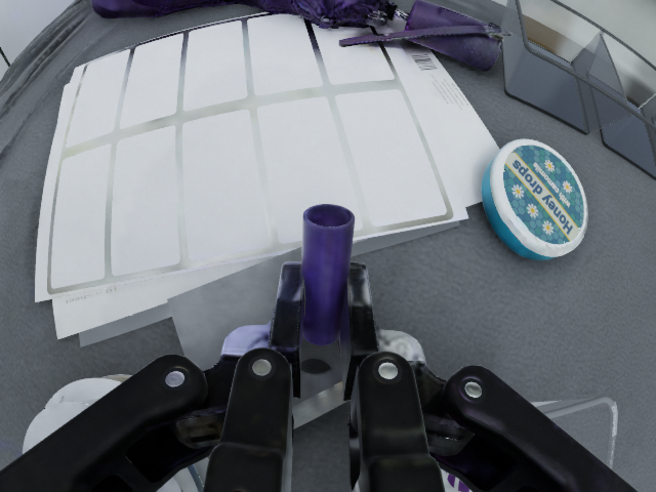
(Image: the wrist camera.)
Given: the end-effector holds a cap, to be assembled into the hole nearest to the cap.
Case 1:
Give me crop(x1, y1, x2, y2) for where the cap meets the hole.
crop(200, 230, 440, 470)
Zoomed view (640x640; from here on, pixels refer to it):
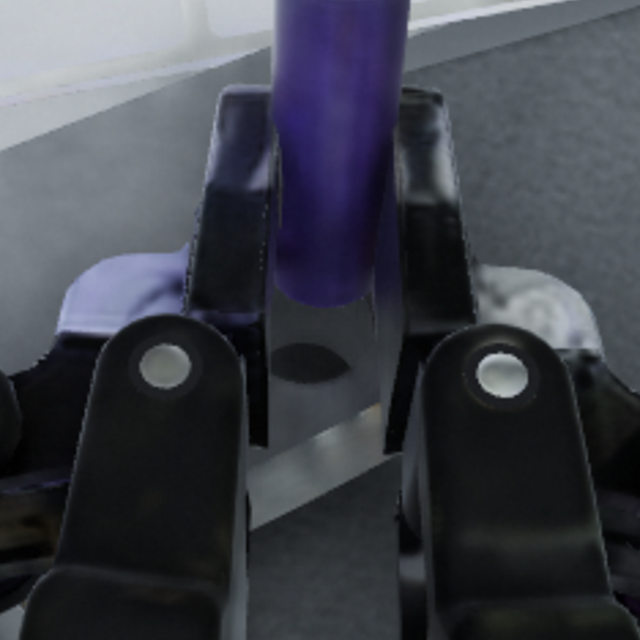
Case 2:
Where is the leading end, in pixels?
(324, 266)
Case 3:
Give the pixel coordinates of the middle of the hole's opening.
(306, 323)
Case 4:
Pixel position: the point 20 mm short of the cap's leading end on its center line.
(331, 152)
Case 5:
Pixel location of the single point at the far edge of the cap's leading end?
(326, 227)
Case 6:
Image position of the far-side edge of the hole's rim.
(310, 266)
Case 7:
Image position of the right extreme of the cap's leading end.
(379, 269)
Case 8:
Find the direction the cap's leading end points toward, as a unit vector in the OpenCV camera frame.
[-0.06, 0.83, 0.55]
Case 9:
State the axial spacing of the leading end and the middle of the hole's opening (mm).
3 mm
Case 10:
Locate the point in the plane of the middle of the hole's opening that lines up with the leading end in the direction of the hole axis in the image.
(323, 277)
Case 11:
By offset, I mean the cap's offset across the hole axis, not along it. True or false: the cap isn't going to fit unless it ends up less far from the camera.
True
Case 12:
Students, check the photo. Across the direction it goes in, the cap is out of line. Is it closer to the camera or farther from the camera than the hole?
Farther
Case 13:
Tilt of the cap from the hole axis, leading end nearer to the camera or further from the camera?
nearer
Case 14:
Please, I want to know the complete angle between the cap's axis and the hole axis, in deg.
14 degrees
